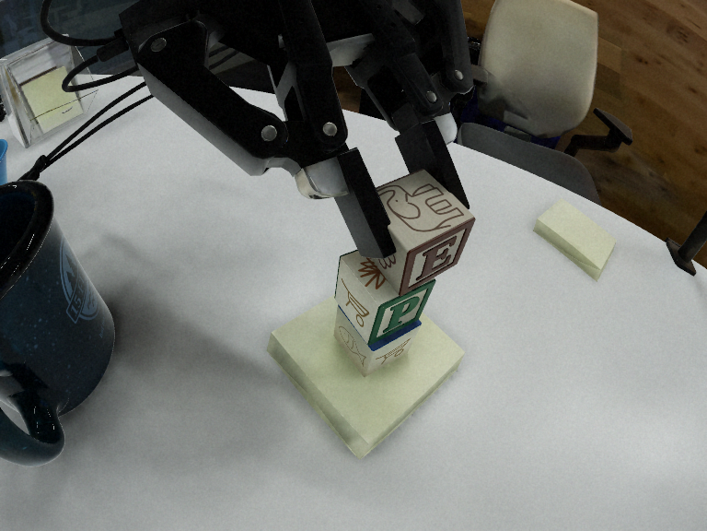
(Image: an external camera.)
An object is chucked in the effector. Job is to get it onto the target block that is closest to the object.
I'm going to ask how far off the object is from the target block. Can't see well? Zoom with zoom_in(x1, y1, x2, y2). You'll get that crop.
zoom_in(310, 140, 540, 370)
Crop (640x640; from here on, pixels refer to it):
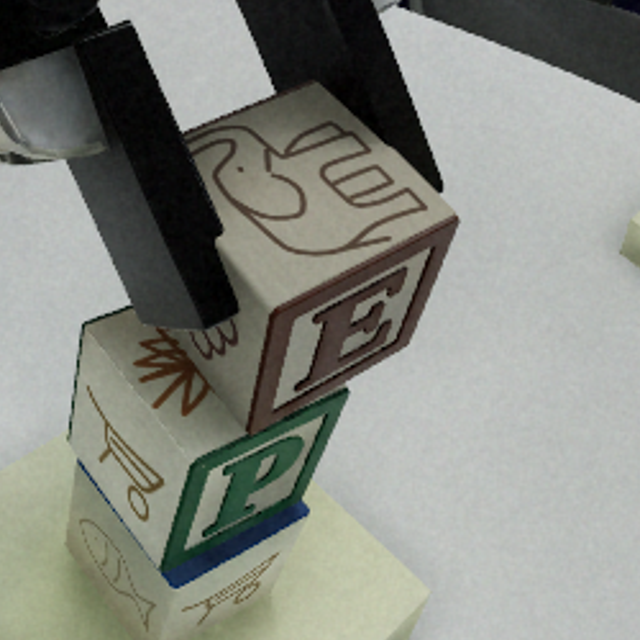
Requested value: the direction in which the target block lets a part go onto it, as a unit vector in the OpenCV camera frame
[-0.12, 0.68, 0.72]
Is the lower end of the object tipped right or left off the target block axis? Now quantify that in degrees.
Right, 3.9°
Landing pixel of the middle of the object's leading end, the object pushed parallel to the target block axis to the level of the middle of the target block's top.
[266, 338]
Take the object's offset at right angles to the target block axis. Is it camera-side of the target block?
No.
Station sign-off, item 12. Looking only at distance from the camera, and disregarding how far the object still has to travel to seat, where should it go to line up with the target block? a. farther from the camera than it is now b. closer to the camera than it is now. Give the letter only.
b
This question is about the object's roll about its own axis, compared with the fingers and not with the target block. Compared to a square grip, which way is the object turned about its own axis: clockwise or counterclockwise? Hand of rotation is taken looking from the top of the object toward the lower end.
Clockwise
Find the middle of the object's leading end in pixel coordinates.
[273, 316]
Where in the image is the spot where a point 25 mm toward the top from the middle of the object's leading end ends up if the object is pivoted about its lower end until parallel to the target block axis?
[315, 182]
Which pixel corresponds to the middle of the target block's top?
[217, 355]
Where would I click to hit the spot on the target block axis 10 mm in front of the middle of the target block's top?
[231, 306]
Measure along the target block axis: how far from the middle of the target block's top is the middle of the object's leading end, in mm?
5 mm
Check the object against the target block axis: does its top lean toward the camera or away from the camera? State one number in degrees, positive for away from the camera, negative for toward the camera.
-12.2
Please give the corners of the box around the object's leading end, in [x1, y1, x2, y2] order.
[137, 213, 409, 438]
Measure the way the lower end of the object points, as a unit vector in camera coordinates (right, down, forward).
[0.01, 0.54, 0.84]
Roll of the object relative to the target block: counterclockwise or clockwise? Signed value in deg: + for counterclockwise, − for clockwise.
-1.5
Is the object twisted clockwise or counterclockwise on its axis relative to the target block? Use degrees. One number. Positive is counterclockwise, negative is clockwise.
-1.5
